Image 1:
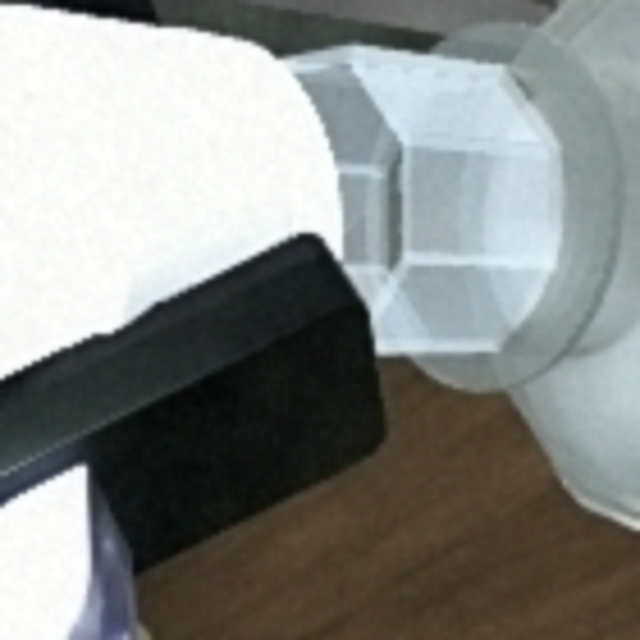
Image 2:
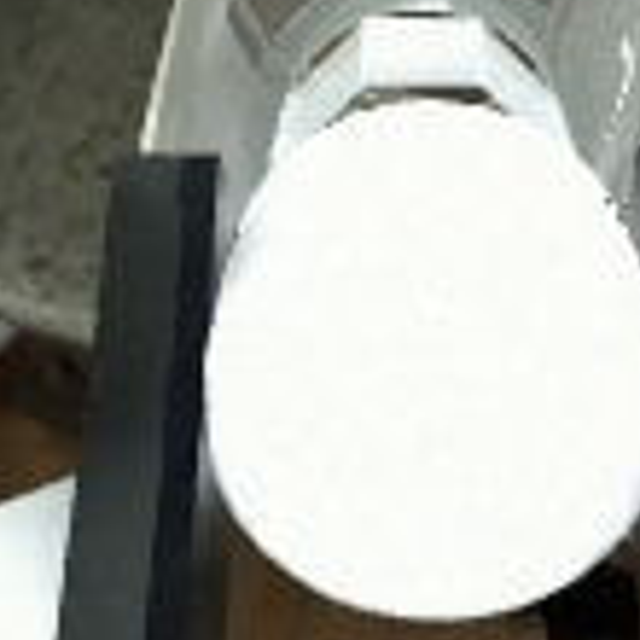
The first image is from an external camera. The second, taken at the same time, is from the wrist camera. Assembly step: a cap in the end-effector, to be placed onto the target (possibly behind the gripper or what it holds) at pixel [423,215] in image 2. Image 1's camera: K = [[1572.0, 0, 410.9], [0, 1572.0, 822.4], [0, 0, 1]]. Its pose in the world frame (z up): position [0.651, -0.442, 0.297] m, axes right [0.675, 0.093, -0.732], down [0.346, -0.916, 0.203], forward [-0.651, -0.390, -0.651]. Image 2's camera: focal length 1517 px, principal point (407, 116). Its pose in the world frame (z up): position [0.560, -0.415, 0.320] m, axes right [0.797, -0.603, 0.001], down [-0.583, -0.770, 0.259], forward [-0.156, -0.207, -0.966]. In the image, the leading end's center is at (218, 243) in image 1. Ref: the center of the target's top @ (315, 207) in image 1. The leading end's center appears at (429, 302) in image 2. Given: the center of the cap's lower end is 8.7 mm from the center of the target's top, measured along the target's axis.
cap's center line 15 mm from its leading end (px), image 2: (435, 378)
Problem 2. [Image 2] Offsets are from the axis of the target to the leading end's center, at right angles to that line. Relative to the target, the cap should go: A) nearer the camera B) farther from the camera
A
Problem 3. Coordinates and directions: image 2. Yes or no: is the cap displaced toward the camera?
No
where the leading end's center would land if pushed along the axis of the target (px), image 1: (297, 246)
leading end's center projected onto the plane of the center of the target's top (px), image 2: (427, 262)
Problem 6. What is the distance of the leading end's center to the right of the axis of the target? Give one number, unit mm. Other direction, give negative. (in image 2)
0.2
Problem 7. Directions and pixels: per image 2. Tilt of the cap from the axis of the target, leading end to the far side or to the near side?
far side
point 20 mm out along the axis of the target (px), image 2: (426, 310)
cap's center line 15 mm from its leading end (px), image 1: (67, 231)
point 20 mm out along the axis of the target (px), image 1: (119, 194)
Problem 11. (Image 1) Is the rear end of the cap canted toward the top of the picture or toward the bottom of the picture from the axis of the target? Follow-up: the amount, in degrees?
1.4° up
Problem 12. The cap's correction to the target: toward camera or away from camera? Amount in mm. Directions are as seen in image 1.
Toward camera, 2.3 mm.
